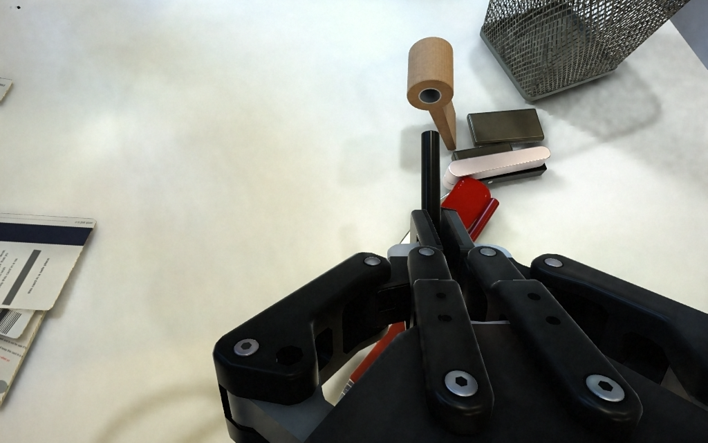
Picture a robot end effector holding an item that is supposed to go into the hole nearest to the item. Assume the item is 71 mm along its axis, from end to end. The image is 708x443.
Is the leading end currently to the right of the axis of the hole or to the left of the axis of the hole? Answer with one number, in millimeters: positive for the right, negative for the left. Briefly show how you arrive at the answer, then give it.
Leading end at (430, 133), hole at (429, 96)
Gap along the axis ≈ 27.4 mm
Pushed straight in, it lands at (430, 87)
Its miss has a component of 0.8 px to the right
Scale that way ≈ 2.02 px/mm
Offset = 0.8 / 2.02 = 0.4 mm
So: +0.4
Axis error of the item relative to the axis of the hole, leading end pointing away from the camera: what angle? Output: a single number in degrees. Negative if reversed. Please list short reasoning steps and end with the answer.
Leading end at (430, 133)
30 mm back along its center line: (430, 195)
If it were straight, that would be at (429, 191)
The difference has a component of 6.0 px further from the camera
At about 0.97 px/mm, that's 6.0 / 0.97 = 6.2 mm
Its tail end leans asin(6.2 / 30) = 12° that way, so its leading end points nearer to the camera
So: -12
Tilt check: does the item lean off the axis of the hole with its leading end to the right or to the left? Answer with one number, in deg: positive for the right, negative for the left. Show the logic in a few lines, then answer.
Leading end at (430, 133)
30 mm back along its center line: (430, 195)
If it were straight, that would be at (429, 191)
The difference has a component of 1.3 px to the right
At about 2.27 px/mm, that's 1.3 / 2.27 = 0.6 mm
Its tail end leans asin(0.6 / 30) = 1° that way, so its leading end points to the left
So: -1
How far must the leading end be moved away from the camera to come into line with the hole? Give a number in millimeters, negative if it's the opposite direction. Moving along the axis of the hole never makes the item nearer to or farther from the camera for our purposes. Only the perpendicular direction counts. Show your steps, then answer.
Leading end at (430, 133), hole at (429, 96)
Gap along the axis ≈ 27.4 mm
Pushed straight in, it lands at (430, 87)
Its miss has a component of 8.8 px nearer to the camera
Scale that way ≈ 1.36 px/mm
Offset = 8.8 / 1.36 = 6.5 mm
So: +6.5
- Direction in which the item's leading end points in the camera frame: [0.03, -0.99, 0.17]
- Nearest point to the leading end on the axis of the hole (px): (429, 141)
